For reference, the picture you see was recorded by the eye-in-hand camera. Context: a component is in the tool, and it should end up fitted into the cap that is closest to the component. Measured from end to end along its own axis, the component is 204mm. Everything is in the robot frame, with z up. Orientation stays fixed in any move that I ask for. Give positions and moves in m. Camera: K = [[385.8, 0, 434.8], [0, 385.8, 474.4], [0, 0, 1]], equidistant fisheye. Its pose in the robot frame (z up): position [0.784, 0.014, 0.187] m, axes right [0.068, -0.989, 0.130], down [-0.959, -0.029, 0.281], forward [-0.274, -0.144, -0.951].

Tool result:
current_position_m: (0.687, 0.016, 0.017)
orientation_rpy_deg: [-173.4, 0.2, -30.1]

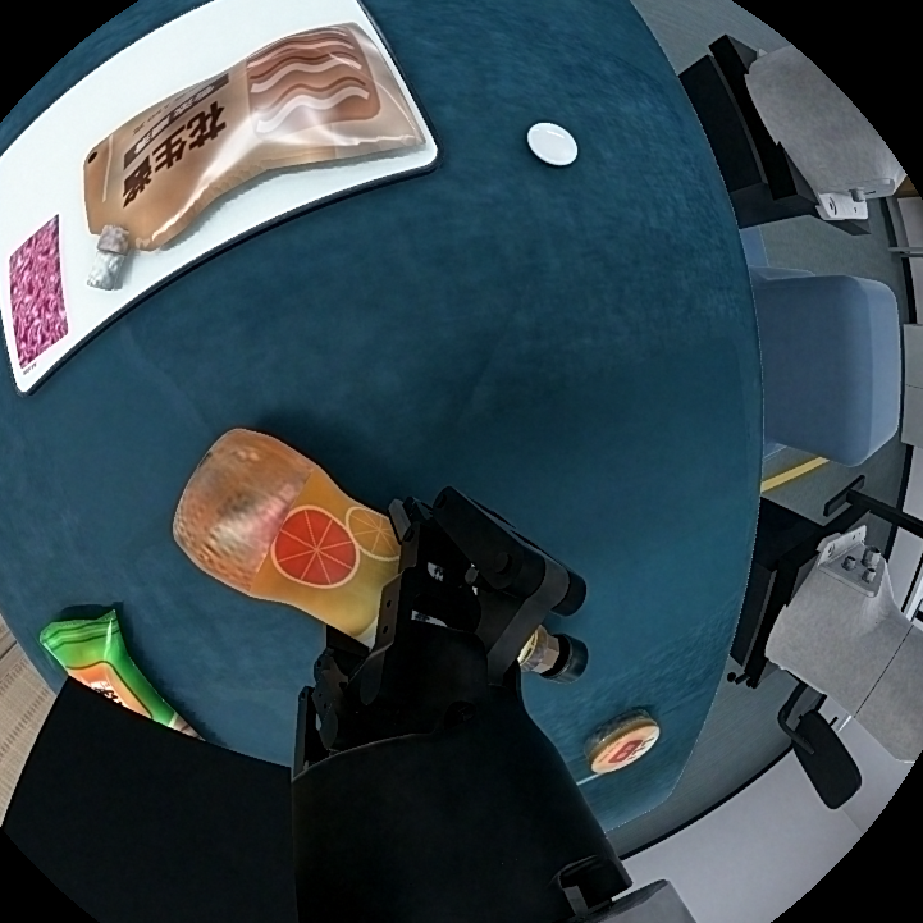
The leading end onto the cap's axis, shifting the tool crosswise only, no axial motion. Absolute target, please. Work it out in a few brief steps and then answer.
Now at (0.687, 0.016, 0.017)
Move by (0.001, -0.001, 0.001)
x: 0.687 + 0.001 = 0.688
y: 0.016 - 0.001 = 0.015
z: 0.017 + 0.001 = 0.018
So: (0.688, 0.015, 0.018)
